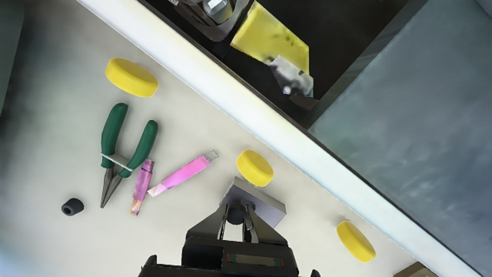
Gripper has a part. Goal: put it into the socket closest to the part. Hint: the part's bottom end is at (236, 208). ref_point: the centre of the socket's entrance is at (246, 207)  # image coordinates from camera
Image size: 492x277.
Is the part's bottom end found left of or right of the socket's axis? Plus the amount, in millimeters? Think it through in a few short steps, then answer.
Leading end at (236, 208), socket at (246, 207)
Gap along the axis ≈ 2.8 mm
Pushed straight in, it lands at (237, 207)
Its miss has a component of 8.7 px left
Scale that way ≈ 0.88 px/mm
Offset = 8.7 / 0.88 = 9.9 mm
=> Left, 9.9 mm

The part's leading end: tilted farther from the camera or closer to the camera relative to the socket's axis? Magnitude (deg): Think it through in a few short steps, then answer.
Leading end at (236, 208)
10 mm back along its center line: (235, 215)
If it were straight, that would be at (235, 215)
The difference has a component of 0.0 px closer to the camera
At about 0.75 px/mm, that's 0.0 / 0.75 = 0.0 mm
Its back end leans asin(0.0 / 10) = 0° that way
=> 0°

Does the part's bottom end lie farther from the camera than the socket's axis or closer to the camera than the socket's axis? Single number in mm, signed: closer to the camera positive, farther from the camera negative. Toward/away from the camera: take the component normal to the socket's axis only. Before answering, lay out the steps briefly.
Leading end at (236, 208), socket at (246, 207)
Gap along the axis ≈ 2.8 mm
Pushed straight in, it lands at (237, 207)
Its miss has a component of 1.3 px farther from the camera
Scale that way ≈ 0.72 px/mm
Offset = 1.3 / 0.72 = 1.8 mm
=> -1.8
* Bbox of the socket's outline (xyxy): [236, 199, 255, 215]
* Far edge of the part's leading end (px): (235, 215)
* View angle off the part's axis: 41°
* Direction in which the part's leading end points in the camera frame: [0.10, -0.30, 0.95]
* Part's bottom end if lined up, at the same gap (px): (245, 209)
